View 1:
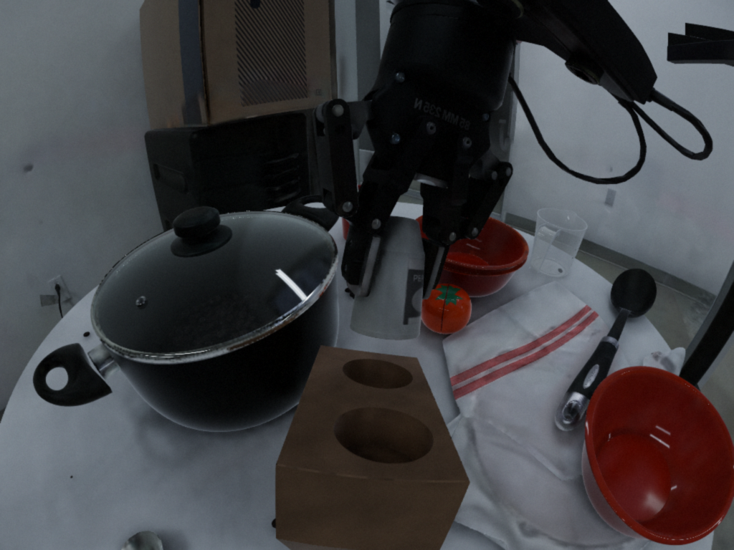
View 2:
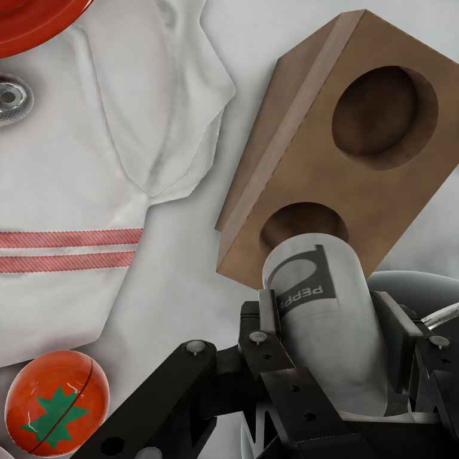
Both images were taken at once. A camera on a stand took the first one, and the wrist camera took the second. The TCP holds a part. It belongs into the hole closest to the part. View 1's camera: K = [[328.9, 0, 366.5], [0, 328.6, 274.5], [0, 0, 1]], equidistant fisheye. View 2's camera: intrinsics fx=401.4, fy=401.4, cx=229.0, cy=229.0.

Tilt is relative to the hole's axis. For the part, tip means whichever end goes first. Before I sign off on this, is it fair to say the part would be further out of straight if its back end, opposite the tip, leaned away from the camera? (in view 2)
Yes

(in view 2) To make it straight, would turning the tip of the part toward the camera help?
No
